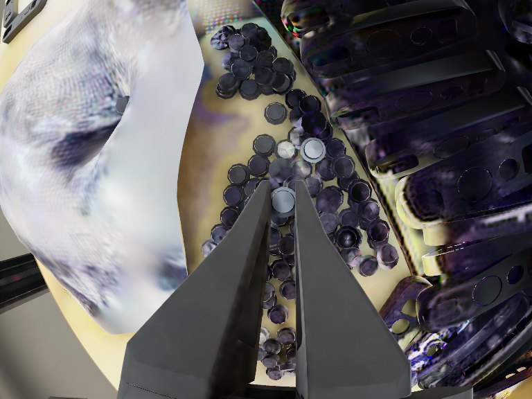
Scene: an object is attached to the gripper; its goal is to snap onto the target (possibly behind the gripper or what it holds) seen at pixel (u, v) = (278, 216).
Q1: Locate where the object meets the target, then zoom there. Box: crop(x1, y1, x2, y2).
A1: crop(240, 150, 340, 250)
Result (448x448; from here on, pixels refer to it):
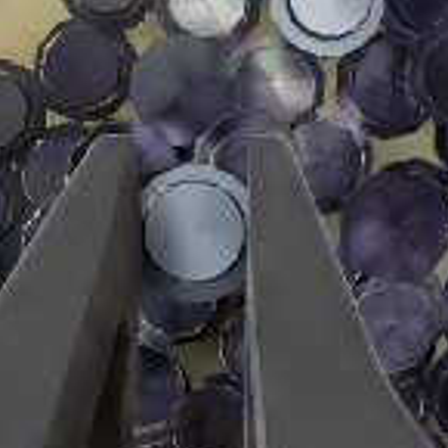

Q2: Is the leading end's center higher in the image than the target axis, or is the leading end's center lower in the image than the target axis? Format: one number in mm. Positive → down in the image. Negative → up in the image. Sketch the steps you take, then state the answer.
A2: Leading end at (195, 234), target at (175, 296)
Gap along the axis ≈ 21.9 mm
Pushed straight on, it lands at (202, 220)
Its miss has a component of 76.2 px up in the image
Scale that way ≈ 8.64 px/mm
Offset = 76.2 / 8.64 = 8.8 mm
Answer: -8.8

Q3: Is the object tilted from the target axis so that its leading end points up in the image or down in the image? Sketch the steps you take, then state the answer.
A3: Leading end at (195, 234)
10 mm back along its center line: (192, 228)
If it were straight, that would be at (191, 243)
The difference has a component of 14.8 px up in the image
At about 11.45 px/mm, that's 14.8 / 11.45 = 1.3 mm
Its tail end leans asin(1.3 / 10) = 7° that way, so its leading end points down in the image
Answer: Down

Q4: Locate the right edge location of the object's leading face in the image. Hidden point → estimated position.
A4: (264, 235)

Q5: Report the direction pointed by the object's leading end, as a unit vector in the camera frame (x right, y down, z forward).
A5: [0.10, 0.07, 0.99]

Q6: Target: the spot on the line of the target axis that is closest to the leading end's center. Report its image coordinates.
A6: (162, 325)
